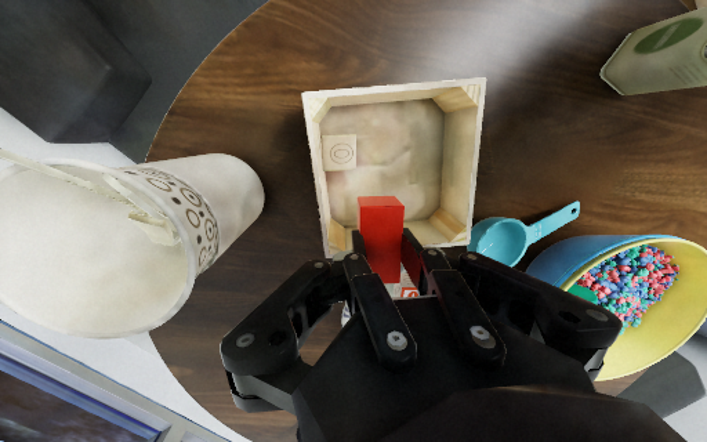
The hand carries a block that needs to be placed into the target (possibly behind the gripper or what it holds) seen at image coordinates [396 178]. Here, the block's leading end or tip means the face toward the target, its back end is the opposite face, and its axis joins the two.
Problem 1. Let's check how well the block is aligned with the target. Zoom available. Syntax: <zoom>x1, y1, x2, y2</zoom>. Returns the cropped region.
<zoom>160, 0, 560, 400</zoom>
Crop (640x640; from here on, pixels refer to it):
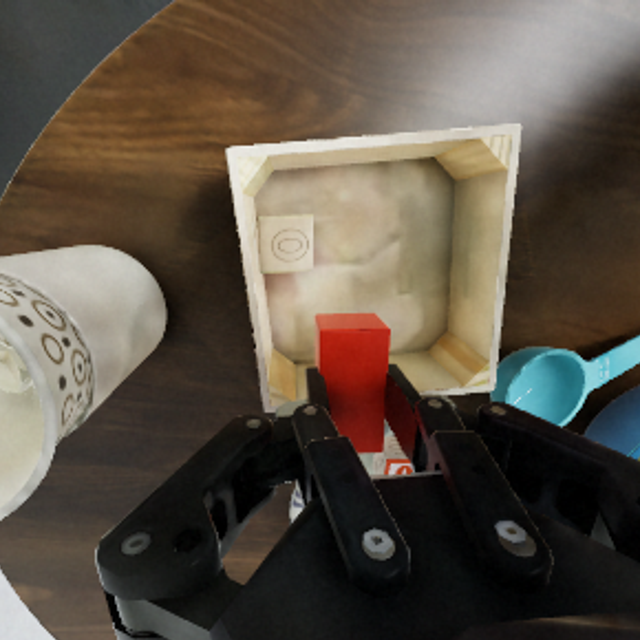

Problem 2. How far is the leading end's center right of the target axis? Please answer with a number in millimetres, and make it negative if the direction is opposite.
-17.5

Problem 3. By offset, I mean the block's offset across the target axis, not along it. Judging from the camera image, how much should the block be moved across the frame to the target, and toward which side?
17.5 mm toward the right

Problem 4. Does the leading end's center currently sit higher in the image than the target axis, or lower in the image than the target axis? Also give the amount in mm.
40.1 mm lower

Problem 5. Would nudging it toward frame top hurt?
No

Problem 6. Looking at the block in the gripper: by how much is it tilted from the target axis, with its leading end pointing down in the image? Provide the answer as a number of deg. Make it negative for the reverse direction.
0.8

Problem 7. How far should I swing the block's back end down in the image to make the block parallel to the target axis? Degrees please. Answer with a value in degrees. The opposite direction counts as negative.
0.8

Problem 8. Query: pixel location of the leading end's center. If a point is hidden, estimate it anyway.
(344, 370)

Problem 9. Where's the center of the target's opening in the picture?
(377, 285)

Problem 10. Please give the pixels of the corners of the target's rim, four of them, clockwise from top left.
(236, 157), (511, 134), (487, 384), (270, 406)

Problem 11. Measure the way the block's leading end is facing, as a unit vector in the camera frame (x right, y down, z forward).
[-0.07, -0.34, 0.94]

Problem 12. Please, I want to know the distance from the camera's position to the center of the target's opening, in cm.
19.2 cm

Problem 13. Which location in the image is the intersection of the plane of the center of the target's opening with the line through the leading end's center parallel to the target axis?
(340, 360)
